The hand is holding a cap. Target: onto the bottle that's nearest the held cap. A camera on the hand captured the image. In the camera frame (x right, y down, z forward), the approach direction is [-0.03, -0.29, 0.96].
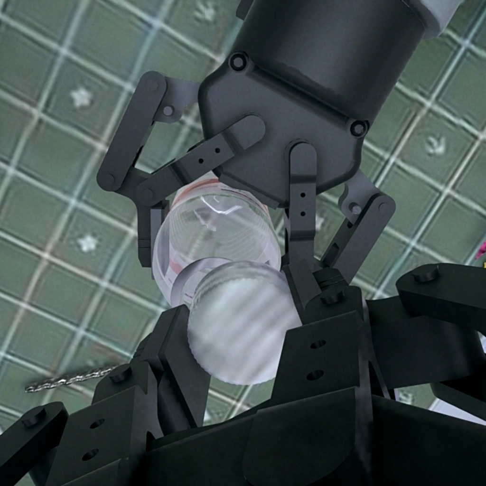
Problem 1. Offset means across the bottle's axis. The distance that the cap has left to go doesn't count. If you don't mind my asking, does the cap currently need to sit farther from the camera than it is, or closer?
farther
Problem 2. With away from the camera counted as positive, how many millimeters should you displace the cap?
15 mm
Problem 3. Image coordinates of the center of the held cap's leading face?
[244, 310]
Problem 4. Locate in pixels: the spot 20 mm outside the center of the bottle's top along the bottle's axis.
[213, 322]
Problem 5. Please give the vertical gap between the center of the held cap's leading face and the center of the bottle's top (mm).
44
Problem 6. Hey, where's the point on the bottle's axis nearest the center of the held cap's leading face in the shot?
[211, 356]
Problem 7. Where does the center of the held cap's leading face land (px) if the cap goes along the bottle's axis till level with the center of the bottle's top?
[240, 262]
